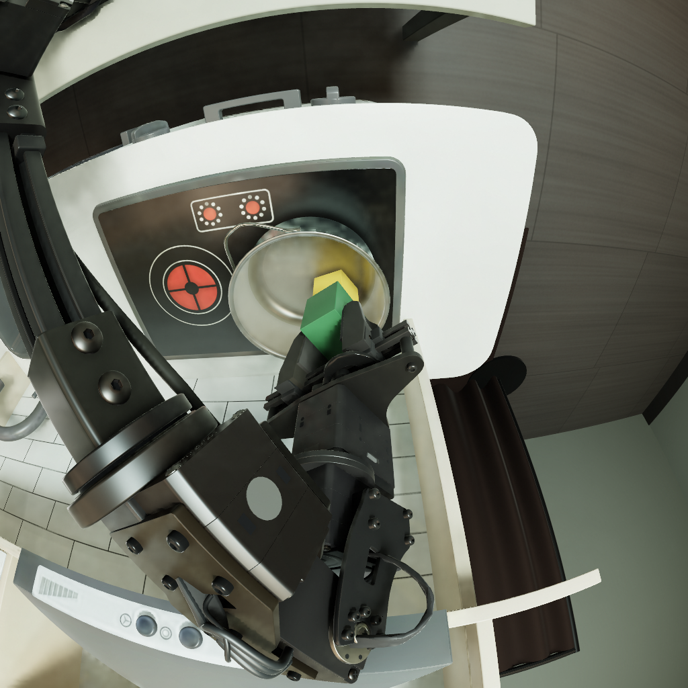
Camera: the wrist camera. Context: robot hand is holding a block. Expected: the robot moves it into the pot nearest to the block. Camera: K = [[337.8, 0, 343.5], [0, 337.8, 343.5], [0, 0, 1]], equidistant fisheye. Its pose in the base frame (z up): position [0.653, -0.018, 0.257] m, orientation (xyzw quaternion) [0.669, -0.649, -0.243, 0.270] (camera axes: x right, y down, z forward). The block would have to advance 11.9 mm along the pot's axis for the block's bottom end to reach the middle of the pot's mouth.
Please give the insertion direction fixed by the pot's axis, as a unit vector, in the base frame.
[0.00, 0.00, -1.00]
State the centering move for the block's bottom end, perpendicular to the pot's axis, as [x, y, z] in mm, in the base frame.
[-6.4, 22.0, 0.0]
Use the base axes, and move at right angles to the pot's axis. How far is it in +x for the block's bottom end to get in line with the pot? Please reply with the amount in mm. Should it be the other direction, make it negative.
-6.4
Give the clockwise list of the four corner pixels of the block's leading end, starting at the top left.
[306, 299], [337, 280], [369, 321], [339, 337]
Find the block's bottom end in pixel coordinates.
[338, 310]
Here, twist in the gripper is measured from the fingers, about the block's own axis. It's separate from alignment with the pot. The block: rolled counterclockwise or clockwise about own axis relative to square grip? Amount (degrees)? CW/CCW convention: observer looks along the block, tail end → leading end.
2° clockwise
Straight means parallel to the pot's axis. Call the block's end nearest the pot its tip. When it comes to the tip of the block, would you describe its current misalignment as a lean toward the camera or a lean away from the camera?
Away
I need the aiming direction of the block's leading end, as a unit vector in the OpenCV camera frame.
[0.03, -0.61, 0.79]
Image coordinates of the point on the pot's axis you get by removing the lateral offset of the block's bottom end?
[307, 317]
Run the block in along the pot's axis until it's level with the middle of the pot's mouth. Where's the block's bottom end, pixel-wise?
[338, 300]
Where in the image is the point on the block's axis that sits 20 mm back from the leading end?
[337, 326]
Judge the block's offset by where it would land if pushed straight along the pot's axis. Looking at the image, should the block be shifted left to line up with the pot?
Yes
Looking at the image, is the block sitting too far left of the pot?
No
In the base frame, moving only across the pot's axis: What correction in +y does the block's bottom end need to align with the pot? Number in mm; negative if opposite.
22.0
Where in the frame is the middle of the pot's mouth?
[308, 307]
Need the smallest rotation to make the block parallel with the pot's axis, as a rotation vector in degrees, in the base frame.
[3, -5, 0]
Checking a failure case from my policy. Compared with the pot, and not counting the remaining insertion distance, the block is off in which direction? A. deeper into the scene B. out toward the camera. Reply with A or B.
B
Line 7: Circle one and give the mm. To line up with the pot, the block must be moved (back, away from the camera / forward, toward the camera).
Back, away from the camera, 7.1 mm
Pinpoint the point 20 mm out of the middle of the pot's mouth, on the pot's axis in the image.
[306, 324]
